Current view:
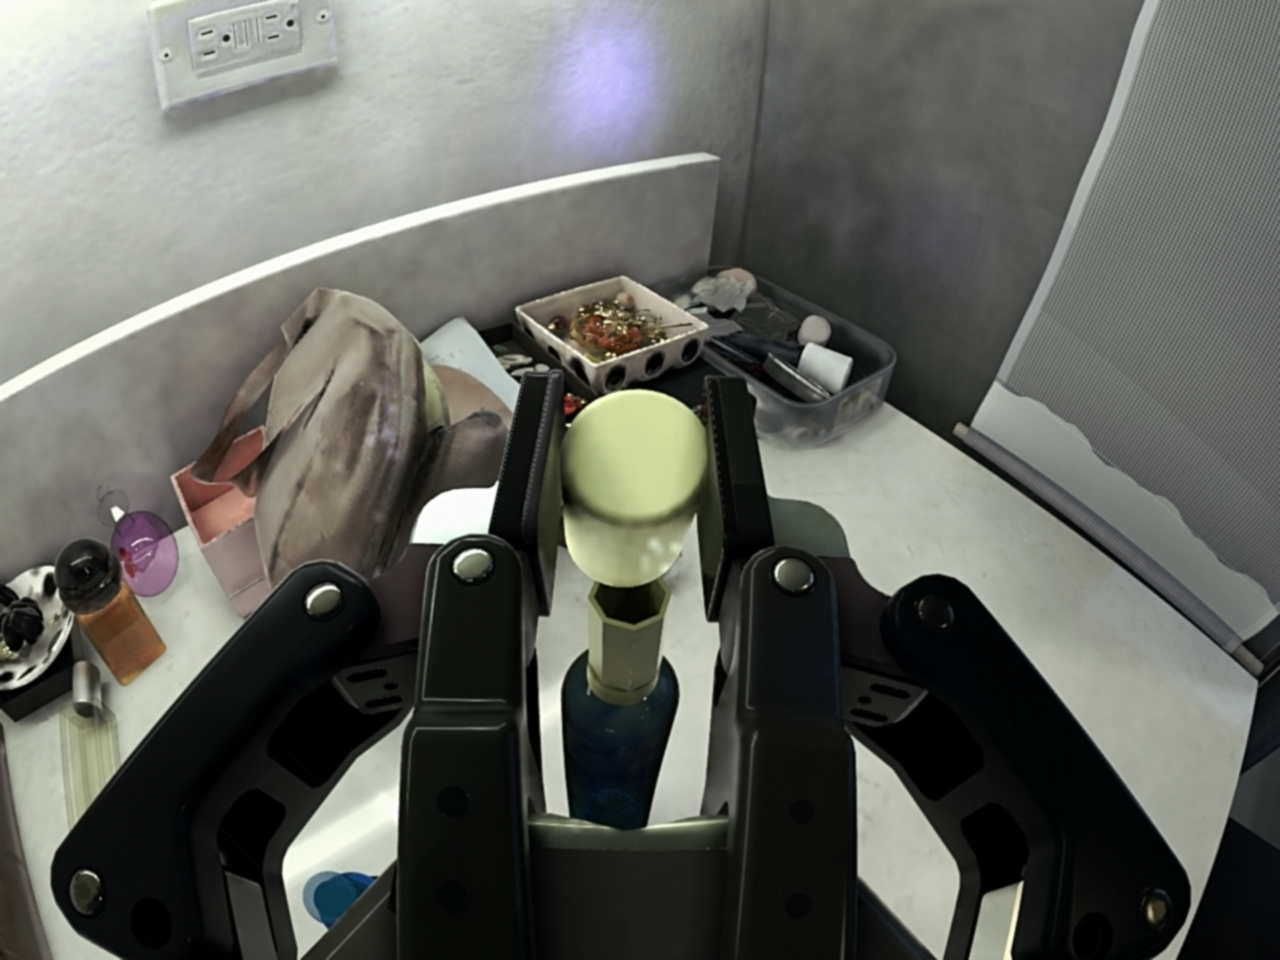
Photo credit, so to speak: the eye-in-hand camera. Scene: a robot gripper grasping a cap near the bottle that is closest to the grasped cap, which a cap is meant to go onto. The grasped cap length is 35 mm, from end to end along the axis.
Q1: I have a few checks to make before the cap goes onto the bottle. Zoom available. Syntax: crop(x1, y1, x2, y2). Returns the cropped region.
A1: crop(370, 340, 790, 760)
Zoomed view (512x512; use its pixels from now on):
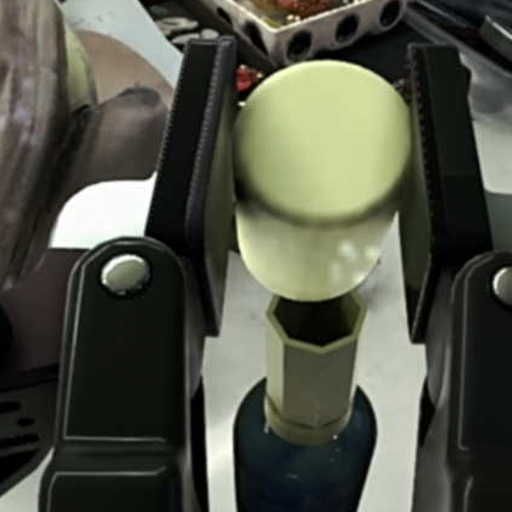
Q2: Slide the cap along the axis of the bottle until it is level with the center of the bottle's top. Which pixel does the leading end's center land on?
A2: [306, 329]
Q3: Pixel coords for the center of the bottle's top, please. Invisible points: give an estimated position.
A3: [317, 311]
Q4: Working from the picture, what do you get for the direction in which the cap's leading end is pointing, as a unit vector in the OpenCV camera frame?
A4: [-0.05, 0.42, 0.90]
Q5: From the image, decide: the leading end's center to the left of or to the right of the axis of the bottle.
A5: left
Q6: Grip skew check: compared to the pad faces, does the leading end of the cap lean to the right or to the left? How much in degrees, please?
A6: 1° left
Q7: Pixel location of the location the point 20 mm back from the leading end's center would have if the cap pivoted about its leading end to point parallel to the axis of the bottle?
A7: [315, 145]
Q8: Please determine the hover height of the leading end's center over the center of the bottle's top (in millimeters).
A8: 28.3
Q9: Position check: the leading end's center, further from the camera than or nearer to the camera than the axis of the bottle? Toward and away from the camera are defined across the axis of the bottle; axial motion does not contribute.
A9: nearer
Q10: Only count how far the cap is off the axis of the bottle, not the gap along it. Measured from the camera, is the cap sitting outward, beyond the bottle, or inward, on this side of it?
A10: Inward
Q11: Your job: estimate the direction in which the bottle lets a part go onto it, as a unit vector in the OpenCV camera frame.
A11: [-0.05, 0.73, 0.68]
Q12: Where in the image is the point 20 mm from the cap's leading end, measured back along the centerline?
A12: [315, 185]
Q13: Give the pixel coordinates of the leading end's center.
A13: [311, 233]
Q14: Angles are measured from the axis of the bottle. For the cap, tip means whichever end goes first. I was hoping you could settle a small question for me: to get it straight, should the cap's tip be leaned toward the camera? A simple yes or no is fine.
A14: Yes
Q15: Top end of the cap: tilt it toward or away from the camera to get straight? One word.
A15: away
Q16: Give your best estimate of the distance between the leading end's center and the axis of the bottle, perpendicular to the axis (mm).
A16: 5.0
